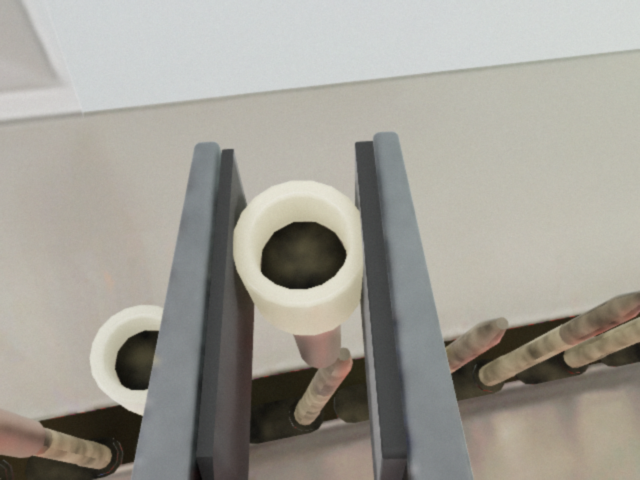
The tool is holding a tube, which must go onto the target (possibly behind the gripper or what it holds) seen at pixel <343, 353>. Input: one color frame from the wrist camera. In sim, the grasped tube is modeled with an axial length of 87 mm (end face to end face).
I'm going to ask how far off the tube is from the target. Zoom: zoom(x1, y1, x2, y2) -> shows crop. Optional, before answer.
zoom(270, 310, 370, 410)
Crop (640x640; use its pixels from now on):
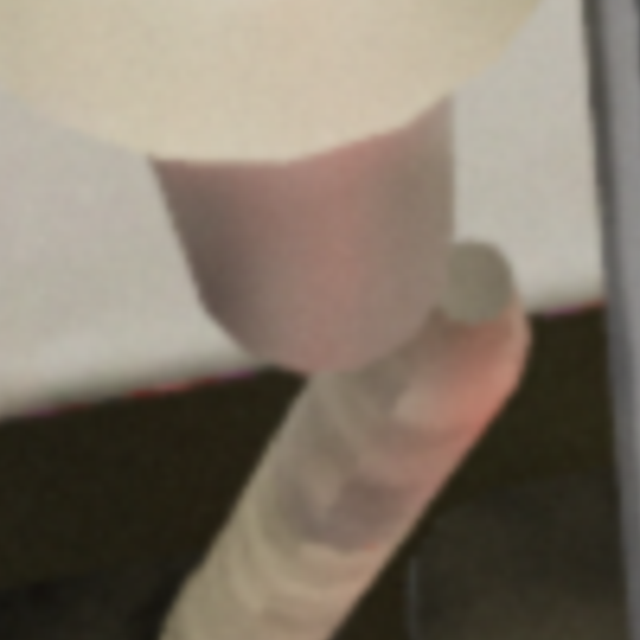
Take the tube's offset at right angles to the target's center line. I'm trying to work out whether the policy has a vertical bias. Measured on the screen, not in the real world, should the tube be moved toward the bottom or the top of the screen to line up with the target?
Bottom
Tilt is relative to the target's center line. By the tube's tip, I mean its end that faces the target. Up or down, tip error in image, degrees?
Up 1.8°
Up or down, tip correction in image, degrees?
Down 1.8°
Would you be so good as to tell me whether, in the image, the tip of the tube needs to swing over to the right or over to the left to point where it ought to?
It needs to swing 7.9° over to the left.
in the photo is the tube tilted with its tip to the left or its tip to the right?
right
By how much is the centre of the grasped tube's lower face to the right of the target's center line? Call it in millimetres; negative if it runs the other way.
-7.6
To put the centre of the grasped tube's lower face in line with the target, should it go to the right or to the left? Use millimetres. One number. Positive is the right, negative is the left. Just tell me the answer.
7.6
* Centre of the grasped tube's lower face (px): (320, 238)
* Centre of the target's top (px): (472, 281)
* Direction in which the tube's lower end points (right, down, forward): [0.04, 0.36, 0.93]
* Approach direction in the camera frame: [-0.10, 0.38, 0.92]
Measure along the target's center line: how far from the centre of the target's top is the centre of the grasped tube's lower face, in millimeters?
Hard to tell when looking along the axis: about 0 to 9 mm. A look from the side would settle it.
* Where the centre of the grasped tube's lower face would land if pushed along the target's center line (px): (309, 262)
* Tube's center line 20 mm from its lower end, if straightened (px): (370, 128)
